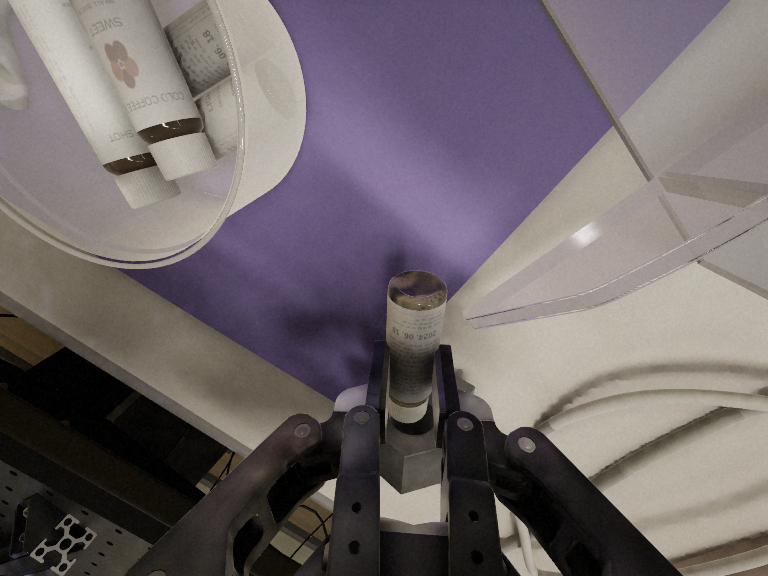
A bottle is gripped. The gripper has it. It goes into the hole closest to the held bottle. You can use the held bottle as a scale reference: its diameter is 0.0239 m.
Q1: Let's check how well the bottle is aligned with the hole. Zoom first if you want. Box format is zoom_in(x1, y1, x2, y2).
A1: zoom_in(280, 240, 560, 520)
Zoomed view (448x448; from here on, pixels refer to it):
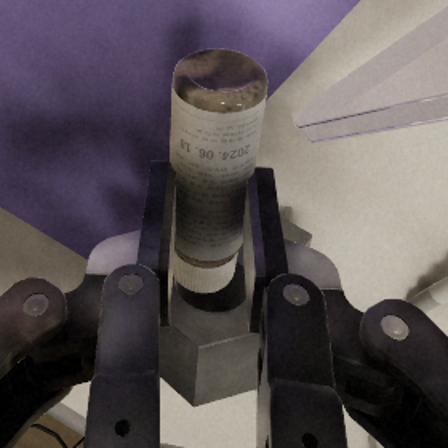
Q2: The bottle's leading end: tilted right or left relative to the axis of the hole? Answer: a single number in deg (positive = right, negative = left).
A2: -0.5
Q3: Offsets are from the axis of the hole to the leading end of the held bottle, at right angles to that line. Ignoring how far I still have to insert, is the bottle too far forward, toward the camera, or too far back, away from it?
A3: It's too far back.
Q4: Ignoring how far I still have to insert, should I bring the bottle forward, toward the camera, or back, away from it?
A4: I should bring it forward.
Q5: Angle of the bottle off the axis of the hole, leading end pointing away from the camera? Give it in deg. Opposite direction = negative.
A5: 7.1
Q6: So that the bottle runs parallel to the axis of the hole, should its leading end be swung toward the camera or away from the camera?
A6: toward
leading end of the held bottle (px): [202, 265]
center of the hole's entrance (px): [212, 280]
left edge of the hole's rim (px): [174, 275]
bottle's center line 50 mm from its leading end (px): [213, 153]
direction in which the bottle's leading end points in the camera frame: [-0.02, 0.82, 0.58]
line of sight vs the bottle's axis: 36.3 deg
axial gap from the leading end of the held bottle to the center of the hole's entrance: 4 mm
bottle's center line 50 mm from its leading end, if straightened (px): [212, 139]
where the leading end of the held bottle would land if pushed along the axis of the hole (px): [201, 274]
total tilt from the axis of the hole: 7.1 deg
